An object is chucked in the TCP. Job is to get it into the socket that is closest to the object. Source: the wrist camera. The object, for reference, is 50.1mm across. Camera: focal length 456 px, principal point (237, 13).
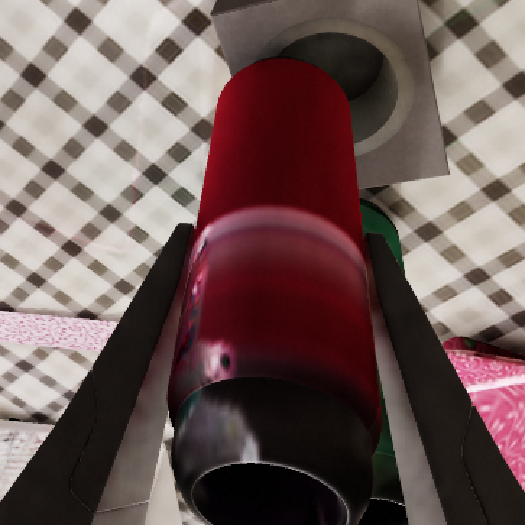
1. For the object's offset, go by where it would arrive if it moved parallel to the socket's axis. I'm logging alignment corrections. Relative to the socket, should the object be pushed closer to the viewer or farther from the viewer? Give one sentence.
It should be pushed closer to the viewer.
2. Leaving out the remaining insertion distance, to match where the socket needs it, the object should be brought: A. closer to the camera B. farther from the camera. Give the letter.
A
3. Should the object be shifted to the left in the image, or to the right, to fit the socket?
It should be shifted to the right.
